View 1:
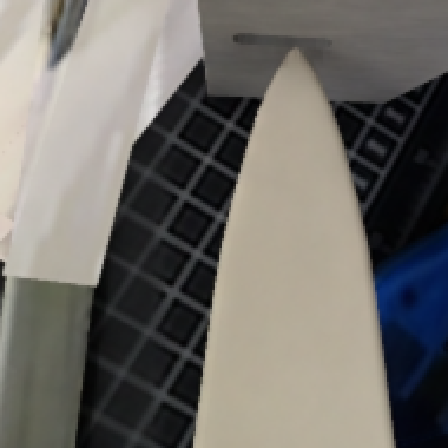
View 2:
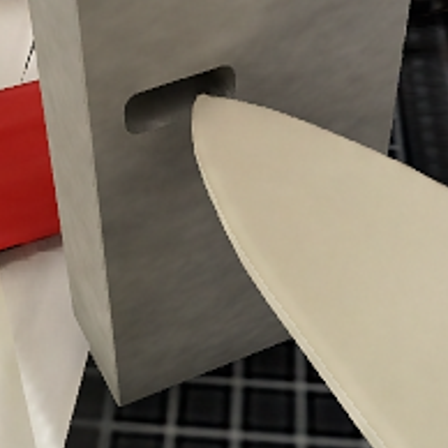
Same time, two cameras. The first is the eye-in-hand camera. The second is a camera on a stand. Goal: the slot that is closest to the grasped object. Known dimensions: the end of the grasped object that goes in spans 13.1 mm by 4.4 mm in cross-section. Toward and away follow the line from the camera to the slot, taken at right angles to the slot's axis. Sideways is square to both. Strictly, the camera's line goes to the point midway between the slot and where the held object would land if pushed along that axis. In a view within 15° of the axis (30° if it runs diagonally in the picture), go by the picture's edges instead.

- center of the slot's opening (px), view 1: (282,41)
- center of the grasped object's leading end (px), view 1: (296,49)
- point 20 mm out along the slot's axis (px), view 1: (279,172)
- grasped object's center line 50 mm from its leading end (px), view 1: (293,411)
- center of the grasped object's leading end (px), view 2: (199,106)
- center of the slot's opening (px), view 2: (180,100)
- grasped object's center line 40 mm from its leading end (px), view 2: (380,265)
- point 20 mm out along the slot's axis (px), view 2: (258,200)
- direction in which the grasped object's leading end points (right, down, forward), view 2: [-0.36, -0.42, 0.84]
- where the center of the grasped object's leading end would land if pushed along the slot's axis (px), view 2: (197,102)
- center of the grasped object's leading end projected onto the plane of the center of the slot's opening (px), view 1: (296,44)
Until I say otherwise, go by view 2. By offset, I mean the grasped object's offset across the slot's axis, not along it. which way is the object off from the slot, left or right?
right
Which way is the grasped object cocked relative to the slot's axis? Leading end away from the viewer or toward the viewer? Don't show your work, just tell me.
away
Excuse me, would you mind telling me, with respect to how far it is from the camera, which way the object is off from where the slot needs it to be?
Too far from the camera
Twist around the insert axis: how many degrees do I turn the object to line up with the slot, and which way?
8°, clockwise
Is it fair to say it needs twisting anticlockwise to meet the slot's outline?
No
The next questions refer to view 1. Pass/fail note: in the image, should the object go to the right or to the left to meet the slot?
To the left
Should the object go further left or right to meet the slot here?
left
